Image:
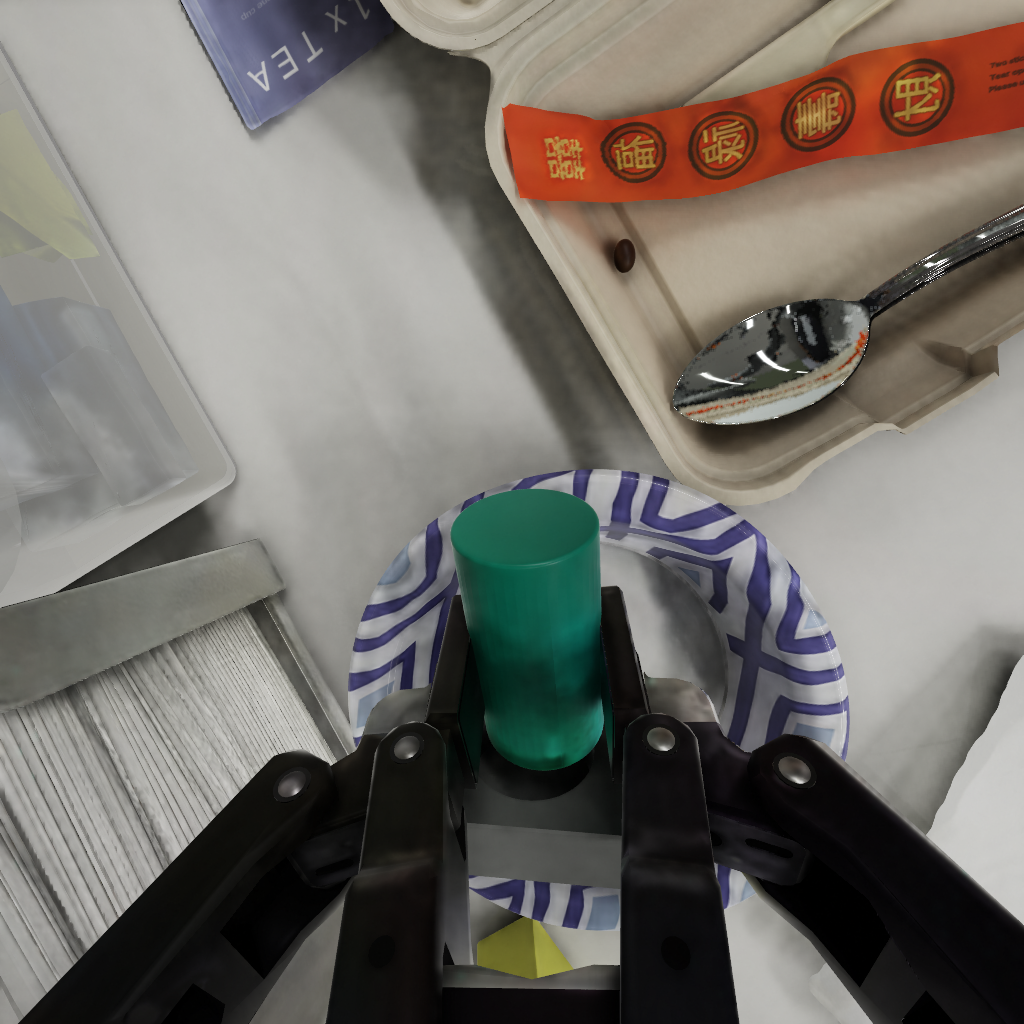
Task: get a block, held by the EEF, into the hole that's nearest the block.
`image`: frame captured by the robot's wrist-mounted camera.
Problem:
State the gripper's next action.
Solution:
Swing the block's back end 4 deg right and 6 deg to the far side, pivoting on its leading end. Move the block 3.3 mm left. Then slide it straight in.

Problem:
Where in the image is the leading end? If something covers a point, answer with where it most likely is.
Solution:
(544, 718)

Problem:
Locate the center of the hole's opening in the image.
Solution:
(531, 744)

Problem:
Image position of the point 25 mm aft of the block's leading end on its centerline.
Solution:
(537, 646)

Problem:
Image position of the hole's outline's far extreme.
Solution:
(532, 699)

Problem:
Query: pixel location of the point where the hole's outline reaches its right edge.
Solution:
(594, 746)

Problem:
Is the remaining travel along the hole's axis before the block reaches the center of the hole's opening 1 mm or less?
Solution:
no

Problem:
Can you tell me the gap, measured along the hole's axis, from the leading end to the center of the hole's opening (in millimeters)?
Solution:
9.6

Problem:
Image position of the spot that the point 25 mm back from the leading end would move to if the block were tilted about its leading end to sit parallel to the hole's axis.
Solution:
(545, 638)

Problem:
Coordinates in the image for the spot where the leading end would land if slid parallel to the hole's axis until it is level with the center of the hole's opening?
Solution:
(544, 745)
